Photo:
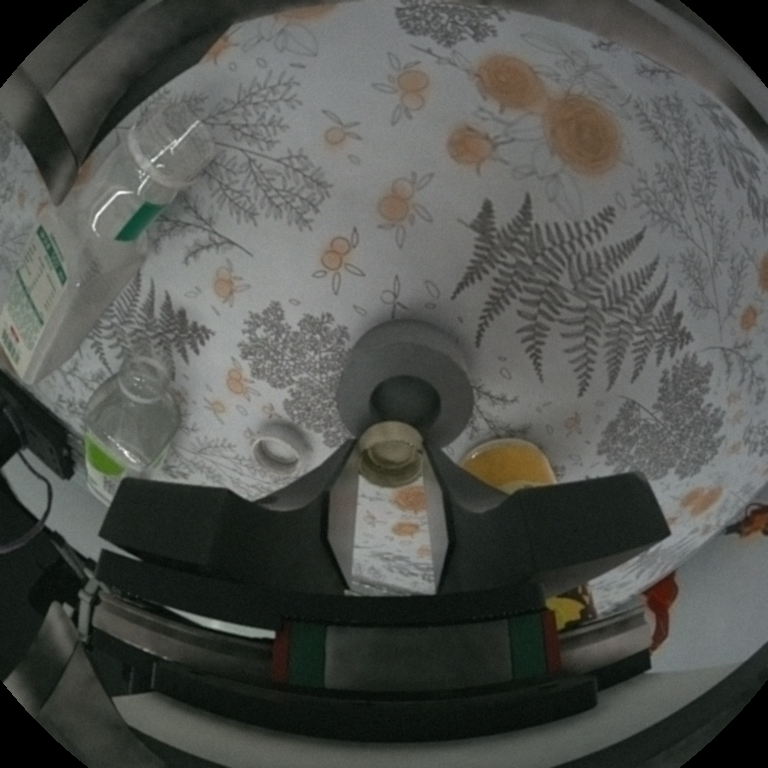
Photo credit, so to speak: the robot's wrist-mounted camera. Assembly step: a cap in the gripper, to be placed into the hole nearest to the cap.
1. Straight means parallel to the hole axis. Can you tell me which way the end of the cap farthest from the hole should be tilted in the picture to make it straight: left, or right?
Left
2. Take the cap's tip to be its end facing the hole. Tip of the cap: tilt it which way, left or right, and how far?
3.1° to the right
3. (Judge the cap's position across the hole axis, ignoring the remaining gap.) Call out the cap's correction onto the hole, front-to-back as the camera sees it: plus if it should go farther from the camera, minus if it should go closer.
-19.4 mm
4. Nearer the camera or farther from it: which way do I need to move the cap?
Nearer the camera.
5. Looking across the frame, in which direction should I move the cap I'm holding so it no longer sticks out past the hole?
To the right.
